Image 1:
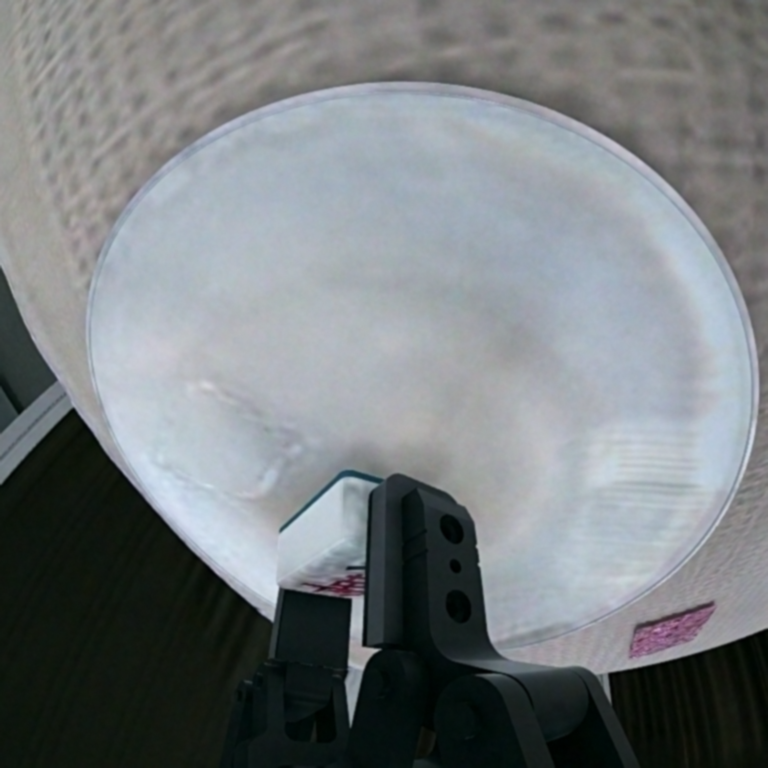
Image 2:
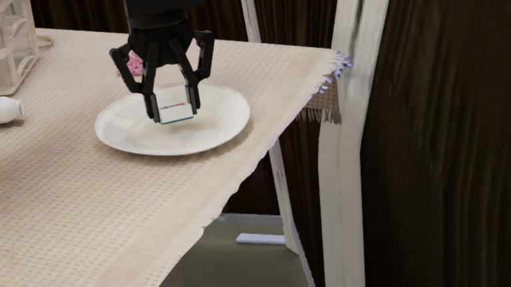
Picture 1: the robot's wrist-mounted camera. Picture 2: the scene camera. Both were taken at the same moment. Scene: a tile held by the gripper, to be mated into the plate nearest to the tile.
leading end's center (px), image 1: (359, 515)
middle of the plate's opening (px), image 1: (368, 500)
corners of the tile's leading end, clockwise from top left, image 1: (276, 529), (346, 463), (453, 495), (367, 549)
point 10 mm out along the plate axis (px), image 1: (360, 528)
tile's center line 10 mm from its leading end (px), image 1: (360, 548)
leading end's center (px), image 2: (175, 120)
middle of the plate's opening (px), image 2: (174, 124)
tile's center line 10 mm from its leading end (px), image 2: (174, 112)
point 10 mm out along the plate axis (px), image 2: (173, 117)
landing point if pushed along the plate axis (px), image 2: (176, 123)
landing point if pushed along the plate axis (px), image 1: (363, 501)
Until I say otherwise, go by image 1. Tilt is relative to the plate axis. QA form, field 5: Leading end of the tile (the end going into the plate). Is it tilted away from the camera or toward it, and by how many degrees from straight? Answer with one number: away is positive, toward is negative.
-5.7°
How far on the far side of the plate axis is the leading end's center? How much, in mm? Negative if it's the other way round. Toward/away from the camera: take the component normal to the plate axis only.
1.4
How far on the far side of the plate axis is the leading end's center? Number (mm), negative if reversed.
1.4
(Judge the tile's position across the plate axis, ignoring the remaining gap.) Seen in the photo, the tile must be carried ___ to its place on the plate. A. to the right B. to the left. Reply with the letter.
A
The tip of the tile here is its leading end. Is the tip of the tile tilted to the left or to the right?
The tip is tilted to the left.
